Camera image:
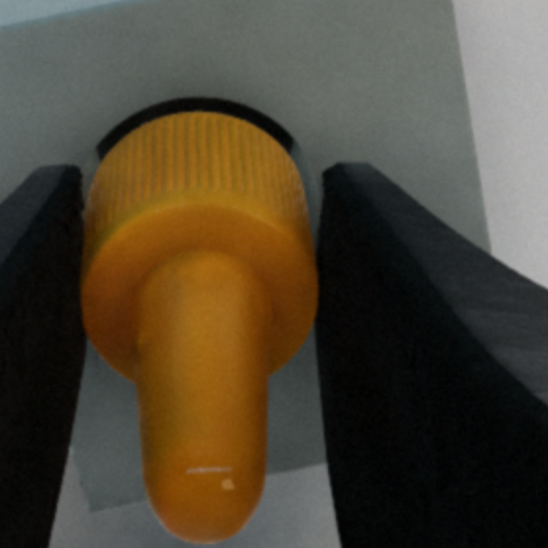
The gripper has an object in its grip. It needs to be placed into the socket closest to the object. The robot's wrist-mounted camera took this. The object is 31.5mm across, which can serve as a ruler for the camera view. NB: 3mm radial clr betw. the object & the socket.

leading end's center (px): (196, 205)
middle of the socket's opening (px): (197, 212)
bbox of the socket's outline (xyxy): [74, 97, 319, 320]
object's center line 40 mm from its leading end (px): (204, 461)
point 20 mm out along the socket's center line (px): (200, 298)
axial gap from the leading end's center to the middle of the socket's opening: 4.2 mm
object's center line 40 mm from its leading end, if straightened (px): (203, 431)
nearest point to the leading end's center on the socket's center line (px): (198, 227)
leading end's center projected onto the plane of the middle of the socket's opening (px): (196, 190)
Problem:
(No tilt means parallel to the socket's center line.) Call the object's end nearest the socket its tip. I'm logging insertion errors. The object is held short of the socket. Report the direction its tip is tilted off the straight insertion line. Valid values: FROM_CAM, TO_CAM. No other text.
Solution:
TO_CAM
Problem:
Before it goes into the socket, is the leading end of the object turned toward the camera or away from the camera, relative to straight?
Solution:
toward
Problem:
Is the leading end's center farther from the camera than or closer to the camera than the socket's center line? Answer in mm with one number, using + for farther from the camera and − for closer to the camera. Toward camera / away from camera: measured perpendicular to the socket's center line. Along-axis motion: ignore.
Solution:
-3.6
